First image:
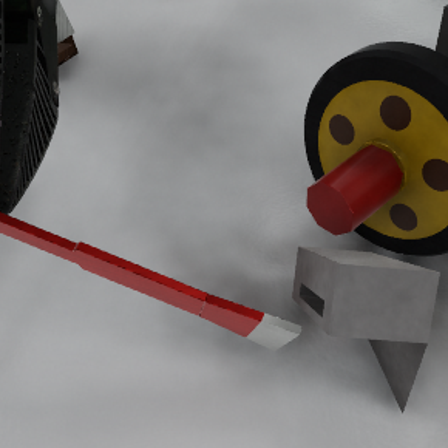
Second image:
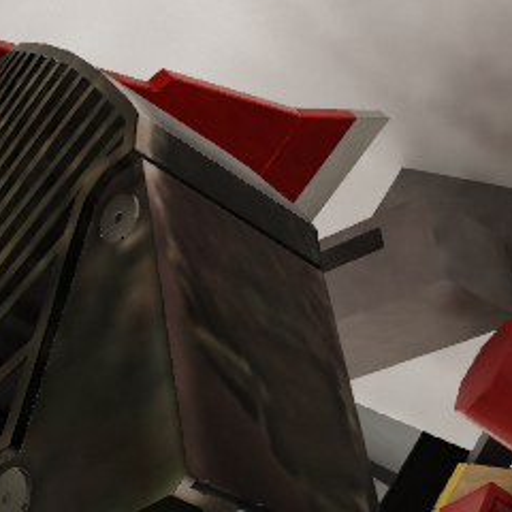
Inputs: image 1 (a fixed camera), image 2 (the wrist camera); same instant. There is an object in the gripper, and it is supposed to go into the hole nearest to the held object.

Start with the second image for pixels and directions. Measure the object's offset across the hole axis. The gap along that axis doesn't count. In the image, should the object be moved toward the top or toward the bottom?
Bottom

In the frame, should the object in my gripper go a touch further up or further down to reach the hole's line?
down

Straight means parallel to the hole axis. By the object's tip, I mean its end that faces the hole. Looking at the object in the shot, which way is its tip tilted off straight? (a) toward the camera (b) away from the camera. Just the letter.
b

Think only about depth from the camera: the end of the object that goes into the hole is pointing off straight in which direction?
Away from the camera

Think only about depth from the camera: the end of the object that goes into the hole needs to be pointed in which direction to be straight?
Toward the camera

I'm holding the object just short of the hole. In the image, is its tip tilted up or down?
Up

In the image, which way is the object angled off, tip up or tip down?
Tip up

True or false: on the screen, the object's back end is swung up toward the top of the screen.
False

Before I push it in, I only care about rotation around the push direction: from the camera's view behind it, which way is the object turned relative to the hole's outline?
Counterclockwise

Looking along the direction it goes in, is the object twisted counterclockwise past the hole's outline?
Yes.

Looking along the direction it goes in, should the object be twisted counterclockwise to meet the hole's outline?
No.
